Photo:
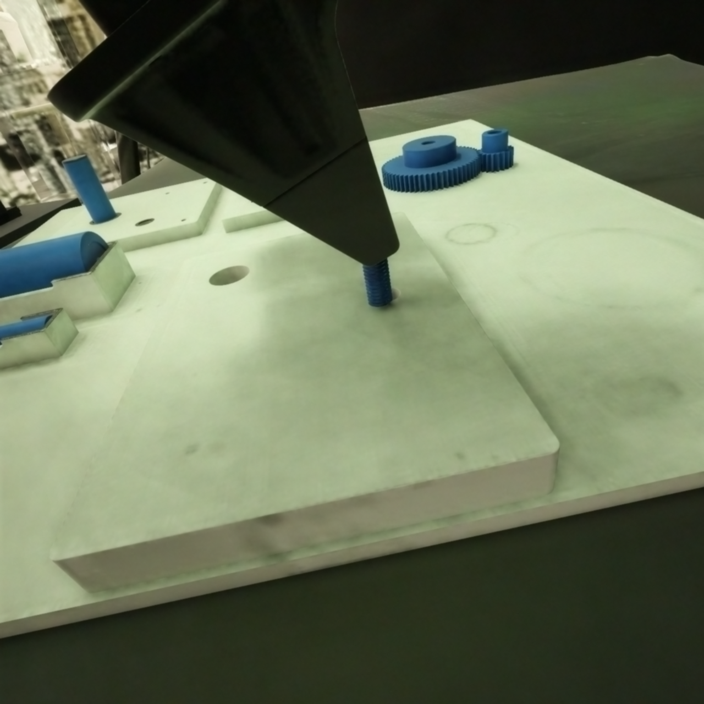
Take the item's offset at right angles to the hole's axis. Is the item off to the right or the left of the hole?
It's off to the left.
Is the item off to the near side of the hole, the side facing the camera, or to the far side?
near
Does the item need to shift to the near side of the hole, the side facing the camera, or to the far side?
far
